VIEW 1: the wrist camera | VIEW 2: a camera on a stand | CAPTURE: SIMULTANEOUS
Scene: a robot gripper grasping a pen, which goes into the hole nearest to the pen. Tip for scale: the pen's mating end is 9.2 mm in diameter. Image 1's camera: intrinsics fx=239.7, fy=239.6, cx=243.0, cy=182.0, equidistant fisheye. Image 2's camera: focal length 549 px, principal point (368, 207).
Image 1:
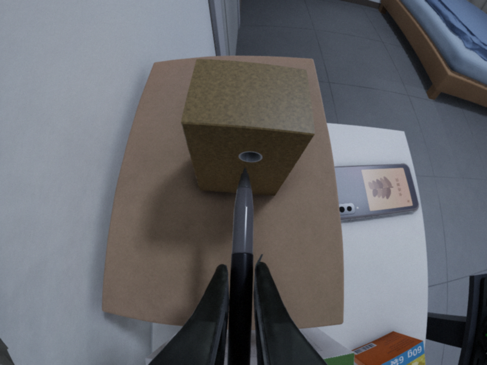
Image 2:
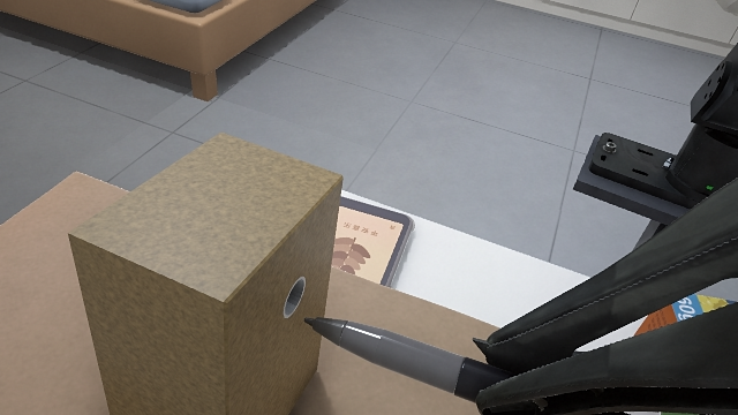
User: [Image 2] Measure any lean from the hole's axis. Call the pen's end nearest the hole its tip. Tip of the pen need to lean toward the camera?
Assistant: Yes

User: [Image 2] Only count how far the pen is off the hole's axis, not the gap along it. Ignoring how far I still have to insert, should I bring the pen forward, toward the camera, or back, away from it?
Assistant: I should bring it forward.

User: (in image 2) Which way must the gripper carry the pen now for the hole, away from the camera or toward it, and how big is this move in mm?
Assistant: Toward the camera, 1.8 mm.

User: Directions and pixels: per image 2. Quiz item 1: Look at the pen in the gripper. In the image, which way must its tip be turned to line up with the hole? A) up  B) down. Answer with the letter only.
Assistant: A

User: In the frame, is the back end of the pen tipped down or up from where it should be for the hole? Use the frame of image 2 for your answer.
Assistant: up

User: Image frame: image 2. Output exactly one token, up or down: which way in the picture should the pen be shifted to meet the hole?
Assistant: up

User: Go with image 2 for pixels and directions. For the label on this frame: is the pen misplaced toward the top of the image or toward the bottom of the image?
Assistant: Bottom
